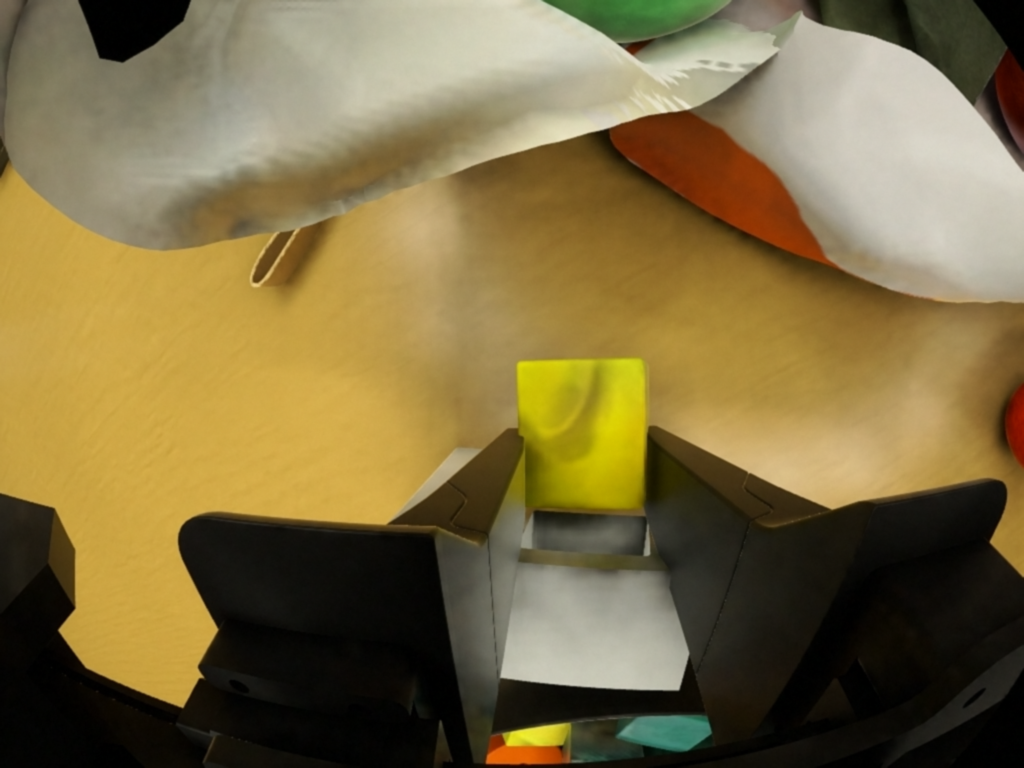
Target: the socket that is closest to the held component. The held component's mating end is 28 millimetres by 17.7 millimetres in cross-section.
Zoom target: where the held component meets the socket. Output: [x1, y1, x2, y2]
[420, 350, 730, 660]
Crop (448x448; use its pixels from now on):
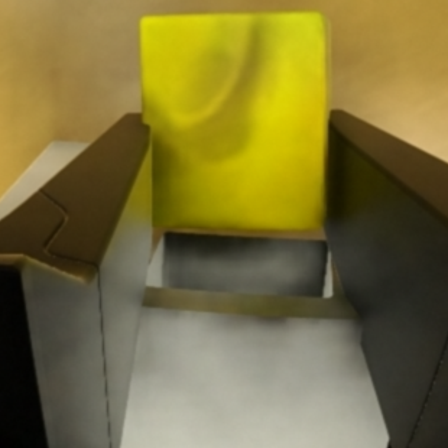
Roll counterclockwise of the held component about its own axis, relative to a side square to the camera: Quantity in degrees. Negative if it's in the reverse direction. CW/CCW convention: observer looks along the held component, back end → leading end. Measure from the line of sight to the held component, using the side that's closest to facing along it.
-9
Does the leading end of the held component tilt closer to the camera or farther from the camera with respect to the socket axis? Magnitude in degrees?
closer, 11°
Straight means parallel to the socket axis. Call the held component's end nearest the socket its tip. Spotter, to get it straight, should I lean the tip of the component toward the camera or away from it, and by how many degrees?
Away from the camera, 11°
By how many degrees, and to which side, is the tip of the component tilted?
3° to the right
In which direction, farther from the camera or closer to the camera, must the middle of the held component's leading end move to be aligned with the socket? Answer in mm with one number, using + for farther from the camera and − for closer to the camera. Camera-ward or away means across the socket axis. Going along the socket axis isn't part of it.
-4
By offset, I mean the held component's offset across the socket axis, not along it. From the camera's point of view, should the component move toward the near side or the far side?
Toward the near side.
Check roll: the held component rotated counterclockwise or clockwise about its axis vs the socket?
clockwise
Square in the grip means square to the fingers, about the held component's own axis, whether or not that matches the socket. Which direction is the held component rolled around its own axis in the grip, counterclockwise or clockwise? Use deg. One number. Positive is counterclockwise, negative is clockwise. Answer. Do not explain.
-16
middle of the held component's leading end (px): x=240, y=219
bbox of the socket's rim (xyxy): [141, 230, 336, 298]
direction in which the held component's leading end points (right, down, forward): [0.02, 1.00, 0.01]
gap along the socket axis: 6 mm
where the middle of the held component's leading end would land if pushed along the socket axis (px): x=238, y=250
